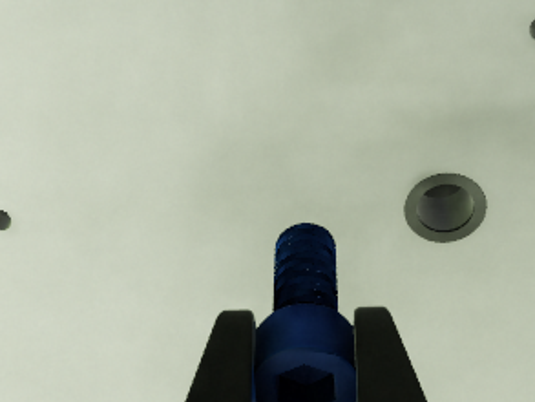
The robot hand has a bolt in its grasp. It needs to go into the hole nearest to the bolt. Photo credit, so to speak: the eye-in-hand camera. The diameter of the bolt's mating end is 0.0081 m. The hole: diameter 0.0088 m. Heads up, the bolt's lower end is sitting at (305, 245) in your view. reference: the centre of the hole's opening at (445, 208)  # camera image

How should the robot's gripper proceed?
Move the bolt 20.4 mm right and 8.1 mm away from the camera. Then slide it straight in.
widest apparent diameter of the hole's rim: 58 px
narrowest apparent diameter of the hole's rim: 48 px
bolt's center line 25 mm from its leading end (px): (305, 369)
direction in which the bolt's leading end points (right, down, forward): [0.01, -0.53, 0.85]
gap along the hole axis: 18.3 mm
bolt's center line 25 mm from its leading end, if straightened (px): (302, 368)
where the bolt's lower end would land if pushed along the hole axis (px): (306, 174)
